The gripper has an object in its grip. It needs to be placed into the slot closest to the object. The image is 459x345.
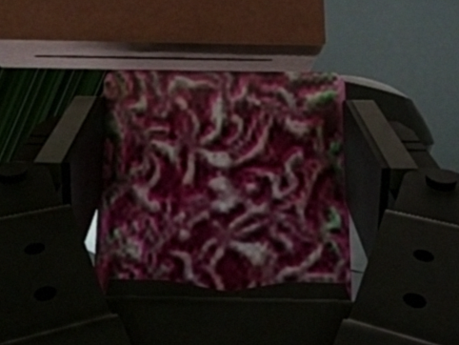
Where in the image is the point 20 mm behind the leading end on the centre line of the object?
x=223, y=157
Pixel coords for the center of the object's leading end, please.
x=224, y=70
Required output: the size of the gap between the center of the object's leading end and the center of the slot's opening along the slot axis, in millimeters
3.4
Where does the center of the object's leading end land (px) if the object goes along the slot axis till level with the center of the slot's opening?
x=224, y=57
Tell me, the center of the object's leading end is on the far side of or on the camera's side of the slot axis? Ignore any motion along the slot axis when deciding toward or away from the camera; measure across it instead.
Camera's side
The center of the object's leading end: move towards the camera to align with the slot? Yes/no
No
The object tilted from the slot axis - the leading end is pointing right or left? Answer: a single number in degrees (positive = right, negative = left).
-0.6
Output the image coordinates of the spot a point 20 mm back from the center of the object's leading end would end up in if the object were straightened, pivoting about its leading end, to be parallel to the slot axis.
x=222, y=157
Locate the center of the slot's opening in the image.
x=152, y=58
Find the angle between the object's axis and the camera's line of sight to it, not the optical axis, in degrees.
83.4
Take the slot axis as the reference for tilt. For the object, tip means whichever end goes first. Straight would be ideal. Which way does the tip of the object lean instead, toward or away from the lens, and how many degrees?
Toward the lens, 7.4°
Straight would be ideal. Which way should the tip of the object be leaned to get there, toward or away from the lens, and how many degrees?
Away from the lens, 7.4°
